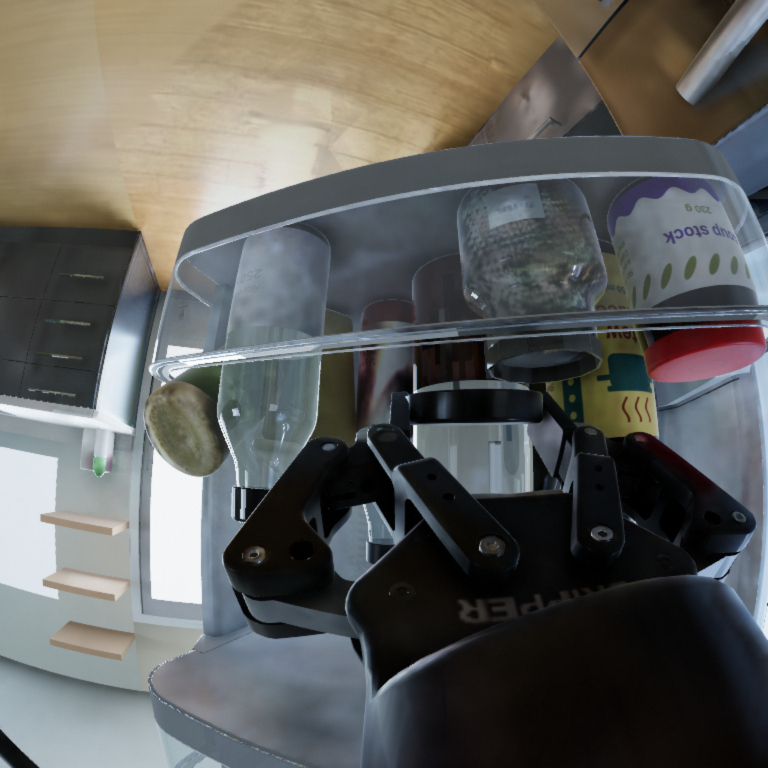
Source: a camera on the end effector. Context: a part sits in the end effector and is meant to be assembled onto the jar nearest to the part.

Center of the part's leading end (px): (473, 396)
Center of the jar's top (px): (545, 369)
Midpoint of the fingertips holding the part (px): (468, 408)
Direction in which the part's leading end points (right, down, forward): [0.01, -0.99, 0.12]
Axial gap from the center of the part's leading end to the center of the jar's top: 12 mm
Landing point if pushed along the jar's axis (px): (472, 369)
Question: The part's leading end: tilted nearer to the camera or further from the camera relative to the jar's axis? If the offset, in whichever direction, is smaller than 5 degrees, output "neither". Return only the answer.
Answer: Nearer
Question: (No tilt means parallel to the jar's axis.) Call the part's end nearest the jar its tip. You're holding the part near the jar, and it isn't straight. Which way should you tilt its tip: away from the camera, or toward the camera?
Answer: away
